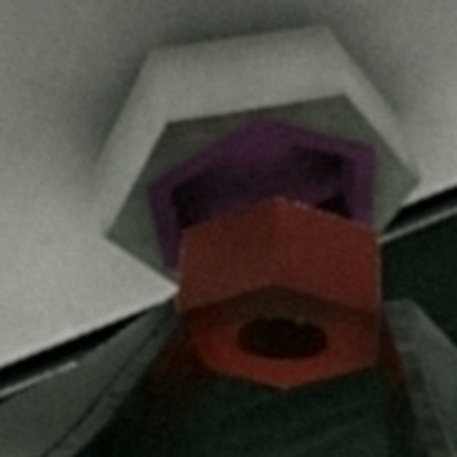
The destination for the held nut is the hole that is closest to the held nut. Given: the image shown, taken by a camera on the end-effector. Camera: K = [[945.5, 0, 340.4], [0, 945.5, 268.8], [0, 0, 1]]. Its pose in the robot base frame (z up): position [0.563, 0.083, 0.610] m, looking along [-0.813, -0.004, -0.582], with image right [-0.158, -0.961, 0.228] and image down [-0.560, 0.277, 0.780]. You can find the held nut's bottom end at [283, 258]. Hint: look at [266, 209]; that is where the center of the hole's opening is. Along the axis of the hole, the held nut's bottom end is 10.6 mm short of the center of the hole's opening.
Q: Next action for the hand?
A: Swing the held nut's back end 14° right and 4° to the near side, pivoting on its leading end. Shift the held nut 0.8 mm left. Then push it straight in.
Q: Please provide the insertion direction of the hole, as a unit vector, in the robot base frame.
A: [0.00, 0.00, -1.00]
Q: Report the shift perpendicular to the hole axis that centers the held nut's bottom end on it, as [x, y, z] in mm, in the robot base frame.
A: [-0.4, 0.8, 0.0]
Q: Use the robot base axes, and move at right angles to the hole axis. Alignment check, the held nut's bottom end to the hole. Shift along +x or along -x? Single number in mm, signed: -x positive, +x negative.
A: 0.4
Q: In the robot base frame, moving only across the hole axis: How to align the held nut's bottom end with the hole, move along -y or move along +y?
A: +y
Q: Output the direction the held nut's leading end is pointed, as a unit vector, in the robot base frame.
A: [0.05, -0.24, -0.97]
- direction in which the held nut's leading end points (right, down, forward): [0.00, -0.85, 0.52]
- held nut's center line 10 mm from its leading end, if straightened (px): [296, 312]
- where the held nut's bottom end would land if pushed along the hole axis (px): [270, 206]
